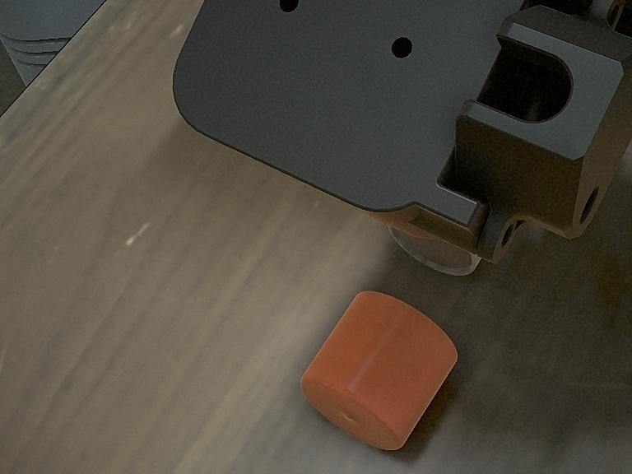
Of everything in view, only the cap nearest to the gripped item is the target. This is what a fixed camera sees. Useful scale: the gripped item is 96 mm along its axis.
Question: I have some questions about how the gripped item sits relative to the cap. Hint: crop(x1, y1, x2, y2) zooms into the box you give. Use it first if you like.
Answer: crop(240, 140, 500, 400)
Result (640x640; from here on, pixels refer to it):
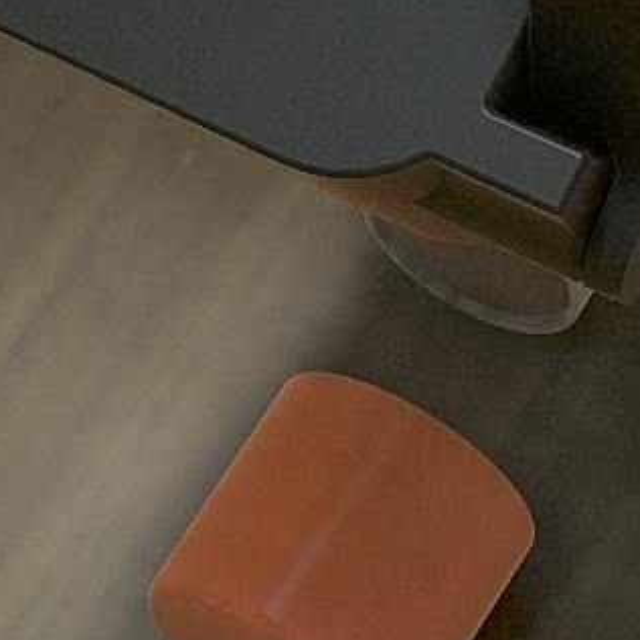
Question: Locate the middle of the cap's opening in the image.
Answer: (407, 465)
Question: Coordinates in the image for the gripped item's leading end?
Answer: (467, 254)
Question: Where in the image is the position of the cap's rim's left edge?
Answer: (293, 389)
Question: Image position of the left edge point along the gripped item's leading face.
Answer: (362, 187)
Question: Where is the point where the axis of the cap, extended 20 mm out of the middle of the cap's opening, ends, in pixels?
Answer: (513, 303)
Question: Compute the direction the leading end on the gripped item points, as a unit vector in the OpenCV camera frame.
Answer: [-0.53, 0.75, -0.38]
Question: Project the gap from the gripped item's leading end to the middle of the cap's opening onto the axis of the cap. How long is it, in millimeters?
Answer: 23.1 mm
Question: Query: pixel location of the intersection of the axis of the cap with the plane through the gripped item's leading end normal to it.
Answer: (528, 279)
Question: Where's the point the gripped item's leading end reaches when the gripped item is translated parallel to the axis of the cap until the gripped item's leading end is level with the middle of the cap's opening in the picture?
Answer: (345, 437)
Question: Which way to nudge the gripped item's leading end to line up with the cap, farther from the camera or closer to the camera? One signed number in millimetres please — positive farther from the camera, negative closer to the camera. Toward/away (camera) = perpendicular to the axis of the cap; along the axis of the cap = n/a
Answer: -3.0
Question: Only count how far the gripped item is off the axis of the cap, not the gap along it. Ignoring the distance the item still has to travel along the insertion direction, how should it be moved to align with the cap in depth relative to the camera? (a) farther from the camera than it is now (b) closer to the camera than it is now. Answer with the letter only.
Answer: b
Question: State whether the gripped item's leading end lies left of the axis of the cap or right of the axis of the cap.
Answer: left
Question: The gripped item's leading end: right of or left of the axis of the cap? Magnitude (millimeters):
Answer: left, 6.3 mm
